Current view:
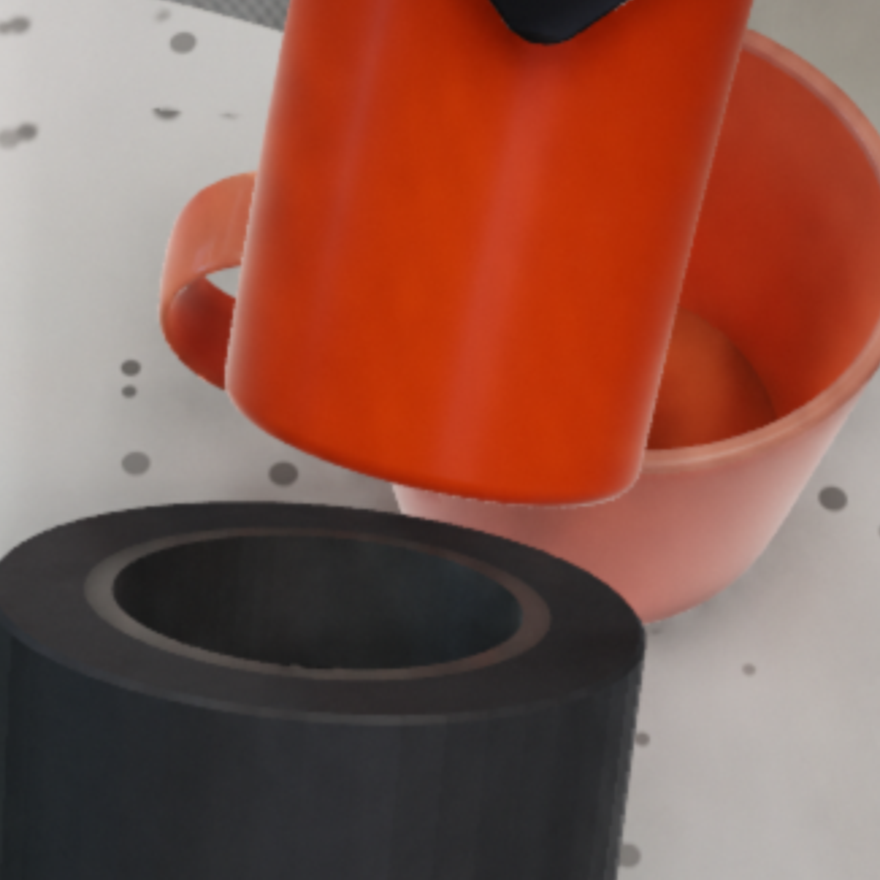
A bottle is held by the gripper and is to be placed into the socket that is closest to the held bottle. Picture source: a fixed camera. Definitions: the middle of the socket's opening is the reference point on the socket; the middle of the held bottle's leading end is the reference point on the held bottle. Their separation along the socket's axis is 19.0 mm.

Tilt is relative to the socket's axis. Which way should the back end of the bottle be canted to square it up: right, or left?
It should be canted left.
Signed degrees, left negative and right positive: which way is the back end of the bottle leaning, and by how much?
+8°
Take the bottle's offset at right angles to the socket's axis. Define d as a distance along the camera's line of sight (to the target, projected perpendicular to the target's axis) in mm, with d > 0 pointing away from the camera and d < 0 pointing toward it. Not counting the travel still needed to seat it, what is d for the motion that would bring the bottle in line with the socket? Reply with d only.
15.0
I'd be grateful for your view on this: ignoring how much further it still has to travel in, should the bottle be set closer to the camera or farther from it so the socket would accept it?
farther
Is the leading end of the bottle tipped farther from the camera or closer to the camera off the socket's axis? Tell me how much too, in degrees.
1° closer
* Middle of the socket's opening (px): (319, 598)
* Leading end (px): (428, 441)
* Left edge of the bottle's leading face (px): (218, 393)
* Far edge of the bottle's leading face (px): (429, 391)
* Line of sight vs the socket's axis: 71°
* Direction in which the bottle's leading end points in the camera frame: [-0.23, 0.91, 0.33]
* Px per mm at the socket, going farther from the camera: 3.7
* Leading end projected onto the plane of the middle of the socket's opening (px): (407, 664)
